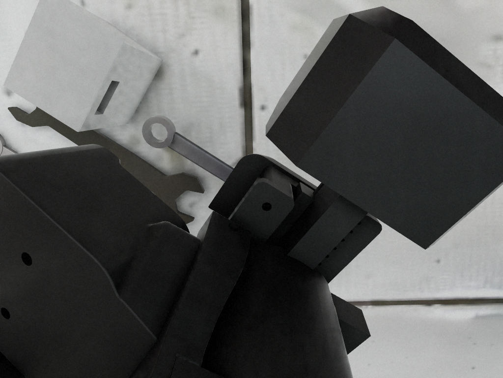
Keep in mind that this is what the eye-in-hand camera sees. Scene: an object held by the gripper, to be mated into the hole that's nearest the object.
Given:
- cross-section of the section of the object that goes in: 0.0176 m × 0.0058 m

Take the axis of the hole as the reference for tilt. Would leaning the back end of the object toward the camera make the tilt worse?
No
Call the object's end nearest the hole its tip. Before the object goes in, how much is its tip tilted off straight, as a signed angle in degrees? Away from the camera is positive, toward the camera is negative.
-3°
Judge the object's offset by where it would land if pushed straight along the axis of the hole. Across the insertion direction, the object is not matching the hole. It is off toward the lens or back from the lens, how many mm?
Toward the lens, 7 mm.
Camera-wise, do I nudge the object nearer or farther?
farther
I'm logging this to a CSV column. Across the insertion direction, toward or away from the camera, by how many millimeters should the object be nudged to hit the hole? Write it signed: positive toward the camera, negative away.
-7
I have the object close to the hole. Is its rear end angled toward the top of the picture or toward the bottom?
Top
